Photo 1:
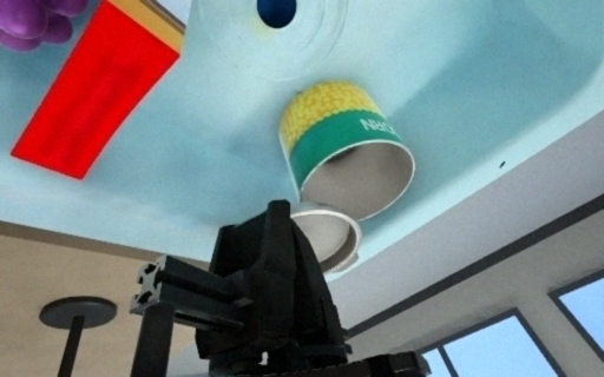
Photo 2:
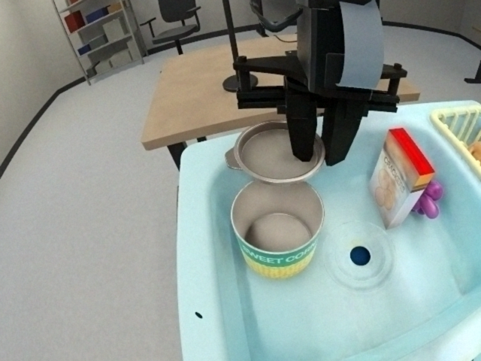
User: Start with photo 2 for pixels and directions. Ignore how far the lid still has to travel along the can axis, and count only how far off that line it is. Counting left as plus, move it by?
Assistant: 3 mm

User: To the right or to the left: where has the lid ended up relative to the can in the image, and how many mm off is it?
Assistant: To the right, 3 mm

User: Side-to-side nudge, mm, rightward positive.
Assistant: -3 mm

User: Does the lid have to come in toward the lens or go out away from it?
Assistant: in

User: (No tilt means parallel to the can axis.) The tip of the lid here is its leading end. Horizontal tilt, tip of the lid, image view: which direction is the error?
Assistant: Left
